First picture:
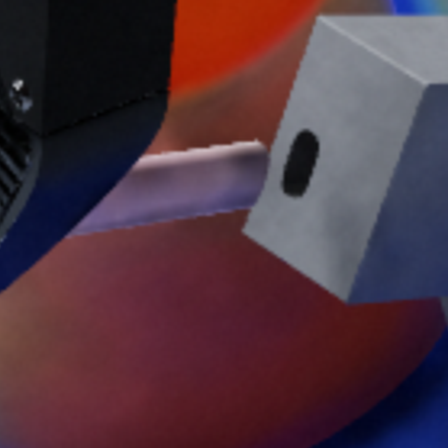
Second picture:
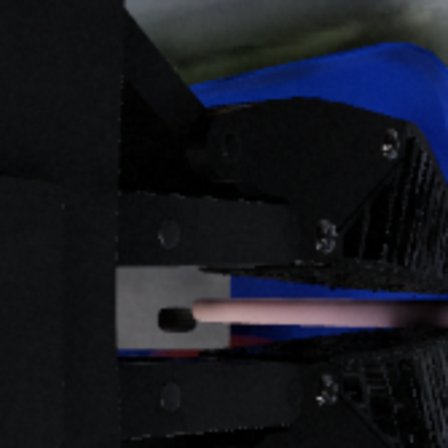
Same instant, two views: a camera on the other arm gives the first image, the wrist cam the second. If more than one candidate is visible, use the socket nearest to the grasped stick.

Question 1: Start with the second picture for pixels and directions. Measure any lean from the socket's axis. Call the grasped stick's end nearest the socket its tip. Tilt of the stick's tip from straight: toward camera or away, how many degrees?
Toward, 3.5°
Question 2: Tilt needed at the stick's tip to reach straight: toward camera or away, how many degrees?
Away, 3.5°
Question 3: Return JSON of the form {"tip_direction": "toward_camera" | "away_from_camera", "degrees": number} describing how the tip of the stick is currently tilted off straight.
{"tip_direction": "toward_camera", "degrees": 3.5}
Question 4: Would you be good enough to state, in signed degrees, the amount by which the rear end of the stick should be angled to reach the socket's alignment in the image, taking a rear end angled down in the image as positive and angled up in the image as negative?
+1.8°
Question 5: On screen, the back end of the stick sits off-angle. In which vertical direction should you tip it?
Down
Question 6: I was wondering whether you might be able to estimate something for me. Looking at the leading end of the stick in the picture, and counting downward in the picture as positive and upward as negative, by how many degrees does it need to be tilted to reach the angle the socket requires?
-1.8°
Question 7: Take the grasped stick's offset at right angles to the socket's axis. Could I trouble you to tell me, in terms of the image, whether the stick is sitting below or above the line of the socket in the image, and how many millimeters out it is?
Above, 3.2 mm
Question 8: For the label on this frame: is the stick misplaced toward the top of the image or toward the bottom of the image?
Top
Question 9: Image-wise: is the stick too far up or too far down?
Too far up
